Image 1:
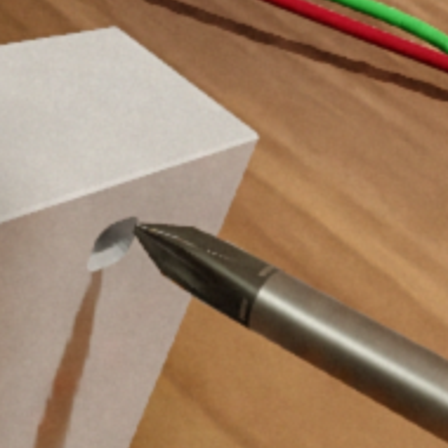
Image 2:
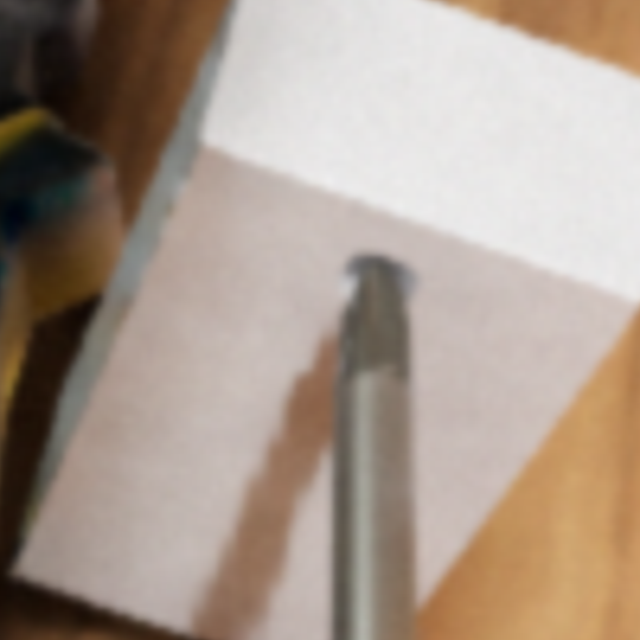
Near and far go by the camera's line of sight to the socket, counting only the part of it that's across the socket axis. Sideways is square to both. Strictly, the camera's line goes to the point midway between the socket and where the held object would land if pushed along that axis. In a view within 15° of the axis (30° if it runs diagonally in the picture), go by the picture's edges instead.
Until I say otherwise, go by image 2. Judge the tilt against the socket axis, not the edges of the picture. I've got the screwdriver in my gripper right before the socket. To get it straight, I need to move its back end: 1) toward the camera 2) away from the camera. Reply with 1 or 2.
2
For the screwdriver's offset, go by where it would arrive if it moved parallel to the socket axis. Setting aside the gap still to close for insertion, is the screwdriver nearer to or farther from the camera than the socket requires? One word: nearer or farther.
nearer
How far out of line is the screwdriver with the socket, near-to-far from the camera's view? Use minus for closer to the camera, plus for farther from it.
-5.2 mm
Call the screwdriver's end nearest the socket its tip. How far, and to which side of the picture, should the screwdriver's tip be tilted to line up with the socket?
8° to the right
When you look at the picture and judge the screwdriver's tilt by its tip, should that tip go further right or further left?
The tip should go further right.
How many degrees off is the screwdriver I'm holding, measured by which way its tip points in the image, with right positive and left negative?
-8°
